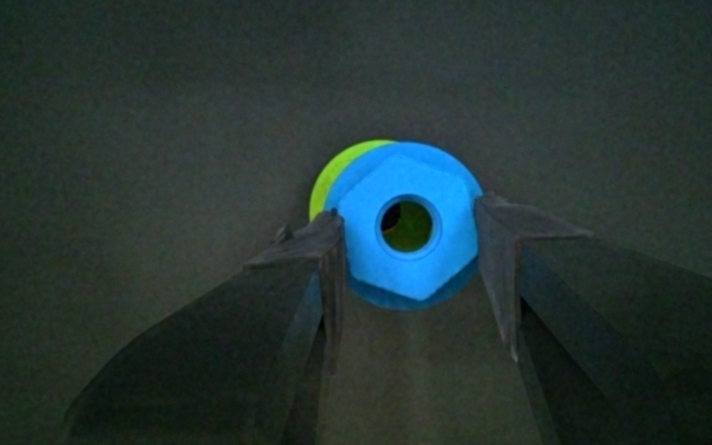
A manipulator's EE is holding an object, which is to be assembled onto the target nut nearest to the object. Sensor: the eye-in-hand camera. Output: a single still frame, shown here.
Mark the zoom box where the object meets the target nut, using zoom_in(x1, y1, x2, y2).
zoom_in(240, 70, 520, 350)
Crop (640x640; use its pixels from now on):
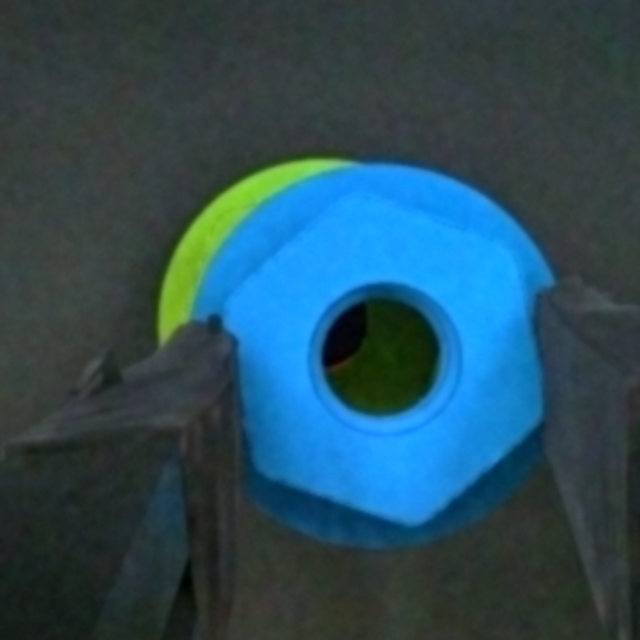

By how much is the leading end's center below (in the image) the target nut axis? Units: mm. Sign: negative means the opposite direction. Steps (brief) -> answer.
Leading end at (377, 356), target nut at (314, 320)
Gap along the axis ≈ 11.6 mm
Pushed straight on, it lands at (380, 357)
Its miss has a component of 37.6 px toward the bottom of the picture
Scale that way ≈ 10.37 px/mm
Offset = 37.6 / 10.37 = 3.6 mm
So: +3.6

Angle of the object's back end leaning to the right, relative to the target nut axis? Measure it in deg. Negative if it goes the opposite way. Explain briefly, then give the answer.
Leading end at (377, 356)
10 mm back along its center line: (383, 358)
If it were straight, that would be at (373, 354)
The difference has a component of 9.3 px to the right
At about 11.93 px/mm, that's 9.3 / 11.93 = 0.8 mm
Its back end leans asin(0.8 / 10) = 5° that way, so its leading end points to the left
So: +5

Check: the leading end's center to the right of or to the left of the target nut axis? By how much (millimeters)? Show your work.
Leading end at (377, 356), target nut at (314, 320)
Gap along the axis ≈ 11.6 mm
Pushed straight on, it lands at (380, 357)
Its miss has a component of 65.8 px to the right
Scale that way ≈ 10.37 px/mm
Offset = 65.8 / 10.37 = 6.3 mm
So: 6.3 mm right

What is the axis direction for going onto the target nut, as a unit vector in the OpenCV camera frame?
[0.09, 0.02, 1.00]

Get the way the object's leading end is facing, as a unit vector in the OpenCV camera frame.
[0.01, -0.02, 1.00]
